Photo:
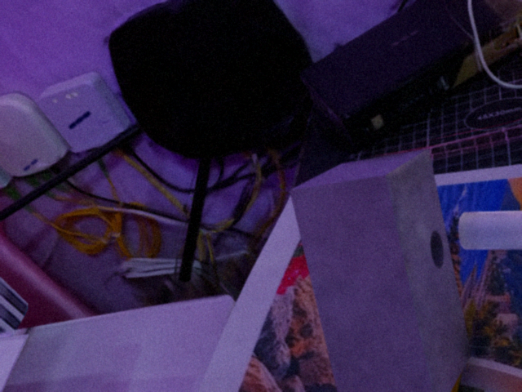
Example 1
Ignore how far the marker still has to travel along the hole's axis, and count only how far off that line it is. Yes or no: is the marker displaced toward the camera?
Yes

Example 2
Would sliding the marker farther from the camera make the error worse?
No

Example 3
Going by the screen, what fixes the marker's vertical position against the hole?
Bring it lower

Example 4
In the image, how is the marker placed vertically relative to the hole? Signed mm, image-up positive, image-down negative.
+6 mm

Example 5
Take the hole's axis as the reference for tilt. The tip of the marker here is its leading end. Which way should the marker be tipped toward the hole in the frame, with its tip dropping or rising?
dropping

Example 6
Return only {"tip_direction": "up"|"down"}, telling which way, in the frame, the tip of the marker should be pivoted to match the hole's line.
{"tip_direction": "down"}

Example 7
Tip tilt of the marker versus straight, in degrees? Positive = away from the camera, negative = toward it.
-5.0°

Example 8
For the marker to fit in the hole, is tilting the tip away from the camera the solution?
Yes
